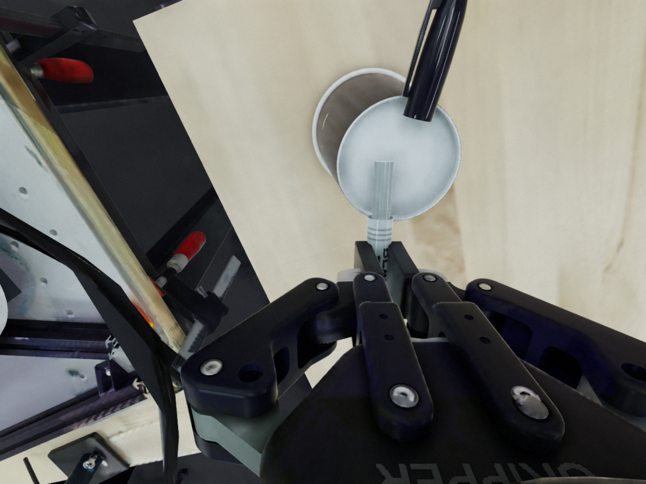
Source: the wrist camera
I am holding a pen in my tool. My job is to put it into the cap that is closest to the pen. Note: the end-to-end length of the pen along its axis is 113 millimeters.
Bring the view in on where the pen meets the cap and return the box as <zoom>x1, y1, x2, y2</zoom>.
<zoom>330, 80, 490, 240</zoom>
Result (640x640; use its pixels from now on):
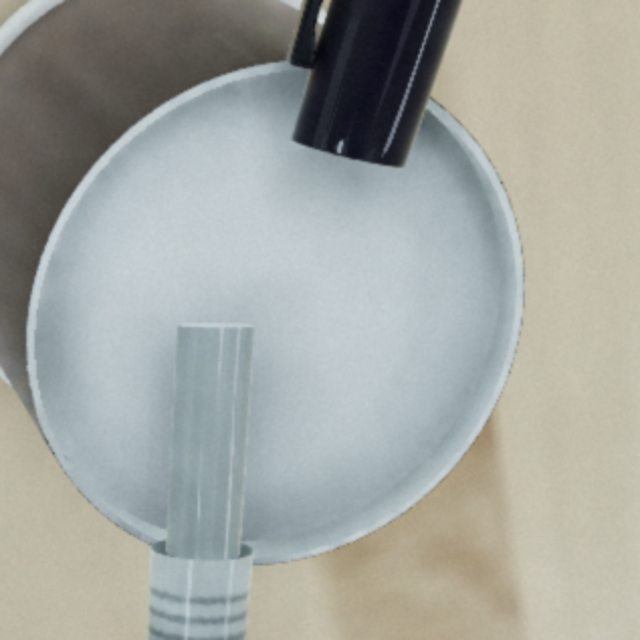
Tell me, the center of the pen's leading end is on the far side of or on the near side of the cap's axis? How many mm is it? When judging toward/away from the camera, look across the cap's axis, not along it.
Unclear from this view: somewhere between 8.0 mm to the near side and 8.0 mm to the far side. I'd look again from closer, or from another side.
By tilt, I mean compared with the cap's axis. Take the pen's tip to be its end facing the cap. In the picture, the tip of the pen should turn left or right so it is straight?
right
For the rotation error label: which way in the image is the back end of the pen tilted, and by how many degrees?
Right, 13.5°
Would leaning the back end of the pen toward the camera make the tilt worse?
Yes
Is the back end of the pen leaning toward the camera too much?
Yes
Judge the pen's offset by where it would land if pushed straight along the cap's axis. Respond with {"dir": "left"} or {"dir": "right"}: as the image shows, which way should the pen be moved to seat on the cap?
{"dir": "right"}
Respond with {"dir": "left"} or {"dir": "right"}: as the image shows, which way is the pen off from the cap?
{"dir": "left"}
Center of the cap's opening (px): [346, 154]
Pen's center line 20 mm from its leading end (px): [205, 495]
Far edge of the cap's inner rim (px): [346, 151]
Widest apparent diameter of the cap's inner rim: 96 px
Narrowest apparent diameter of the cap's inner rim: 5 px
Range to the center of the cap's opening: 15.7 cm
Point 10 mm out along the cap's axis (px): [317, 246]
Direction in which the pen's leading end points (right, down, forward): [0.00, -0.95, -0.30]
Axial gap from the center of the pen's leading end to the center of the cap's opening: 20.8 mm
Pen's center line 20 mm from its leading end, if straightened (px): [168, 485]
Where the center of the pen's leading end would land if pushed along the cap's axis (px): [270, 137]
